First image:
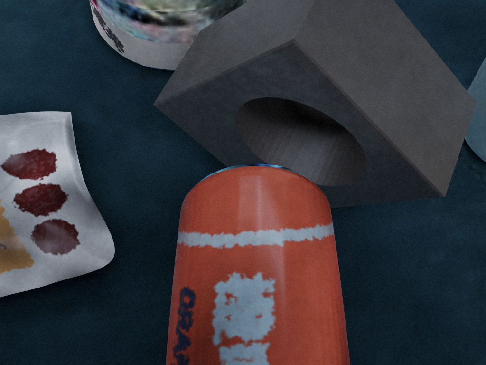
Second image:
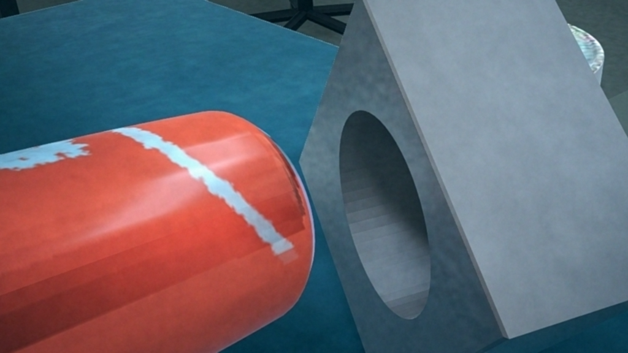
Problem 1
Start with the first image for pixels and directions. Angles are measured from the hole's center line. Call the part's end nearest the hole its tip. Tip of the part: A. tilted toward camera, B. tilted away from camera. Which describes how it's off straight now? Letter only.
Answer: B
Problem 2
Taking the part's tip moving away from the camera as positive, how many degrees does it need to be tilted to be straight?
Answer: -13°
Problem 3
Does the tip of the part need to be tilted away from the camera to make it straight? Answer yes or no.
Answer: no
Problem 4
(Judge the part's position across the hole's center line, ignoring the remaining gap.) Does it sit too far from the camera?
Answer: No.
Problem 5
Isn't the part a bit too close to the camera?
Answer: Yes
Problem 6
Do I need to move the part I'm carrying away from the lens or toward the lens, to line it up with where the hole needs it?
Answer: I need to move it away from the lens.
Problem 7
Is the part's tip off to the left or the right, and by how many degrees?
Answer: The left, 23°
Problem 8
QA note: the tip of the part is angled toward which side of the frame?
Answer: Left
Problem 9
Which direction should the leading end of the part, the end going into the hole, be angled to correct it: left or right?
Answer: right
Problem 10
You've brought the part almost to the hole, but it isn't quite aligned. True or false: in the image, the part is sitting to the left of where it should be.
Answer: True
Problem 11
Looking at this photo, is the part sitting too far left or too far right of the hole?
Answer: It's sitting too far left.
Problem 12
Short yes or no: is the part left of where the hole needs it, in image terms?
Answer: Yes
